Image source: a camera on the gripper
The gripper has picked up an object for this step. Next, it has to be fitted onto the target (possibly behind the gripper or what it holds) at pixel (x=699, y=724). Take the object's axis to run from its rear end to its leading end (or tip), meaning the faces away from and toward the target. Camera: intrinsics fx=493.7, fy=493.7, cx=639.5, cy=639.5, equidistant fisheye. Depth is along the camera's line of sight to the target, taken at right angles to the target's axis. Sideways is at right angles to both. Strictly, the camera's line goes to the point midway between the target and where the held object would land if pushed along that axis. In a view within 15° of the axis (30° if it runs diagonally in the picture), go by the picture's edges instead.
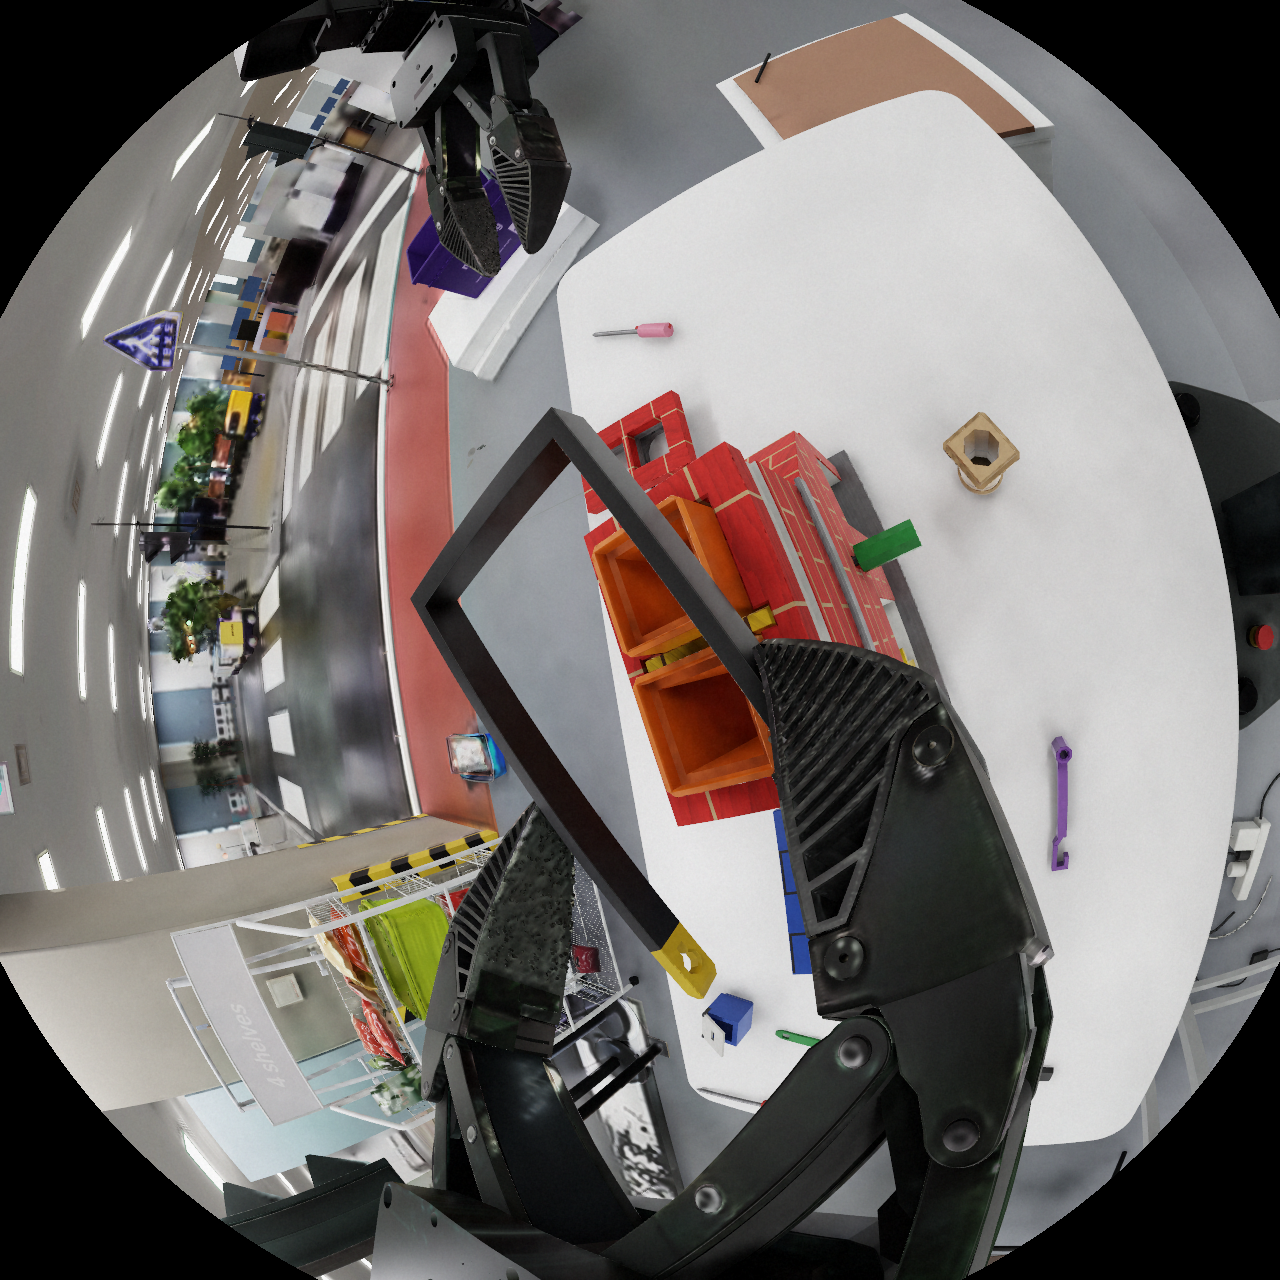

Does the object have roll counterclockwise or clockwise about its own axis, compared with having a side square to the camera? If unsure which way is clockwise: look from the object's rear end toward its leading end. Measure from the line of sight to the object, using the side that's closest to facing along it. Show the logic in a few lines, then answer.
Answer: Across its leading end, its midline runs from [501, 513] to [809, 946]
Square to the camera, that would run from [489, 530] to [830, 939]
So it's rolled about 5° clockwise
Answer: clockwise
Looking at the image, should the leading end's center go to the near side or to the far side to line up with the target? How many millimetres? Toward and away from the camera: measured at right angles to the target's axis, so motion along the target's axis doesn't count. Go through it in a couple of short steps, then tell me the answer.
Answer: Leading end at [656, 738], target at [699, 724]
Gap along the axis ≈ 25.7 mm
Pushed straight on, it lands at [705, 720]
Its miss has a component of 7.2 px to the near side
Scale that way ≈ 2.76 px/mm
Offset = 7.2 / 2.76 = 2.6 mm
Answer: far side, 2.6 mm
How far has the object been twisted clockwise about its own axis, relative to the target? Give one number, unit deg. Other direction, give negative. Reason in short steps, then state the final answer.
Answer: Across its leading end, its midline runs from [501, 513] to [809, 946]
Matched to the target, that would run from [539, 476] to [758, 956]
So it's rolled about 13° counterclockwise
Answer: -13
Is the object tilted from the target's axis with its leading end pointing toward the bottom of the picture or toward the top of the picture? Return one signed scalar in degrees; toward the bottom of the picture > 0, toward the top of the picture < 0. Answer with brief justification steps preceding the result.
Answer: Leading end at [656, 738]
10 mm back along its center line: [638, 752]
If it were straight, that would be at [632, 746]
The difference has a component of 7.9 px toward the bottom of the picture
At about 4.05 px/mm, that's 7.9 / 4.05 = 2.0 mm
Its rear end leans asin(2.0 / 10) = 12° that way, so its leading end points toward the top of the picture
Answer: -12
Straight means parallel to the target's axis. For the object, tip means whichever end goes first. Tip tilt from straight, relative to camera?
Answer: 6° away from the camera.
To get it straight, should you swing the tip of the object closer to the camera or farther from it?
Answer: closer
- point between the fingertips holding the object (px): [654, 696]
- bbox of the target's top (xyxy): [628, 634, 782, 801]
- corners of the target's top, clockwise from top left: [628, 680], [734, 634], [782, 774], [667, 801]
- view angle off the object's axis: 34°
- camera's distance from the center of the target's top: 15.2 cm
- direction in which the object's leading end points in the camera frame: [0.46, -0.19, 0.87]
